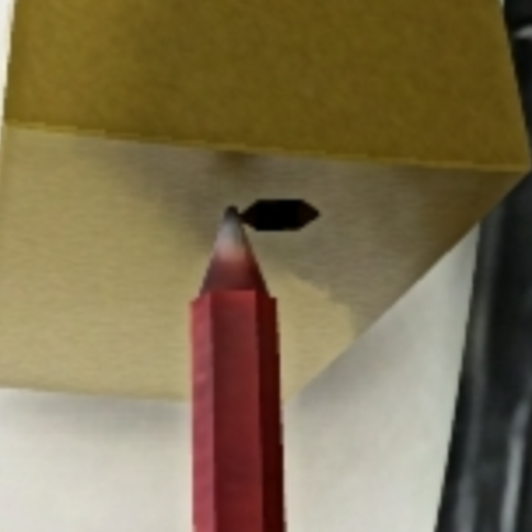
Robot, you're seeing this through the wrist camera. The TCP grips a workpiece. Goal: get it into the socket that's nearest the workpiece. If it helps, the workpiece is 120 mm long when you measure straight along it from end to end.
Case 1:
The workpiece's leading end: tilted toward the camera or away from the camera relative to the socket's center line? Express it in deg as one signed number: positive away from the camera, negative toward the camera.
-5.5

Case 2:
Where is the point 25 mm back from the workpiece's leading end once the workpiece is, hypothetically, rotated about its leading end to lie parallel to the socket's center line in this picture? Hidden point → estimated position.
(236, 447)

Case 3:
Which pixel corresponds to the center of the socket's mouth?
(278, 215)

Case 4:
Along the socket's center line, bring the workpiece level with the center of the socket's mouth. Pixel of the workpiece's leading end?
(230, 191)

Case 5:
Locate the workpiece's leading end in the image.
(231, 204)

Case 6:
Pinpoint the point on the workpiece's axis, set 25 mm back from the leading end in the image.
(237, 451)

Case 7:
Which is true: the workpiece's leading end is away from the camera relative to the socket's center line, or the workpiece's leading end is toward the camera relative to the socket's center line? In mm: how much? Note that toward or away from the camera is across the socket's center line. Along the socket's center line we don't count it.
toward, 6 mm

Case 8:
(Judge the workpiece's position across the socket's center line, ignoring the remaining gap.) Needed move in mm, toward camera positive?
-6 mm

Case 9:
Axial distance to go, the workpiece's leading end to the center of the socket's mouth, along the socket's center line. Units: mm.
1 mm

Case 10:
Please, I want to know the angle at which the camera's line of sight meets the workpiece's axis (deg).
70.4 degrees
